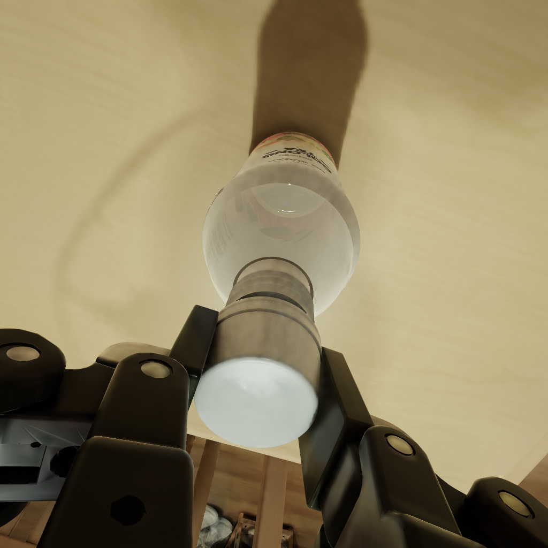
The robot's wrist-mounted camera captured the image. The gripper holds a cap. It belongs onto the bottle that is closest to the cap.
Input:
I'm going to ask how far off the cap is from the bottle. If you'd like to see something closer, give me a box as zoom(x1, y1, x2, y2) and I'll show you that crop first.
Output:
zoom(180, 260, 350, 430)
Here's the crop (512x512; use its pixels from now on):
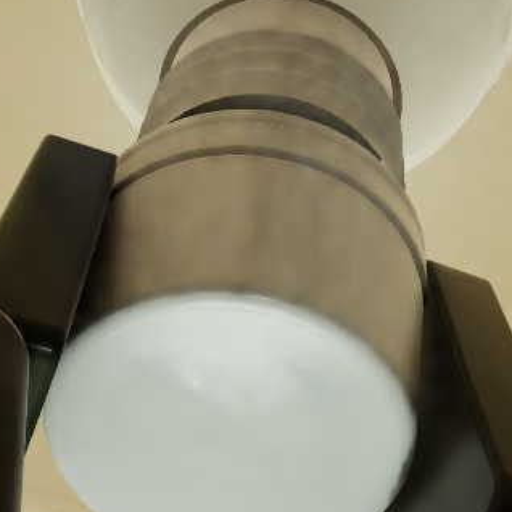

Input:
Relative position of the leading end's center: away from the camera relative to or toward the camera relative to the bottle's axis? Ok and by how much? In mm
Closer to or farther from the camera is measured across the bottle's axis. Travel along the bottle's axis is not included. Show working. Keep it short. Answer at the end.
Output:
Leading end at (252, 255), bottle at (262, 210)
Gap along the axis ≈ 0.5 mm
Pushed straight on, it lands at (253, 252)
Its miss has a component of 43.2 px away from the camera
Scale that way ≈ 8.62 px/mm
Offset = 43.2 / 8.62 = 5.0 mm
Final answer: away, 5.0 mm

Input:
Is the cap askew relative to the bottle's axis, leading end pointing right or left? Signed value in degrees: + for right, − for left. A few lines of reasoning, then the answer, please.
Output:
Leading end at (252, 255)
20 mm back along its center line: (231, 410)
If it were straight, that would be at (228, 408)
The difference has a component of 3.3 px right
At about 12.51 px/mm, that's 3.3 / 12.51 = 0.3 mm
Its tail end leans asin(0.3 / 20) = 1° that way, so its leading end points left
Final answer: -1
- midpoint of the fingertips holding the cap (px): (235, 298)
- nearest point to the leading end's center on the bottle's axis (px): (262, 213)
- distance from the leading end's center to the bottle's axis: 5.0 mm
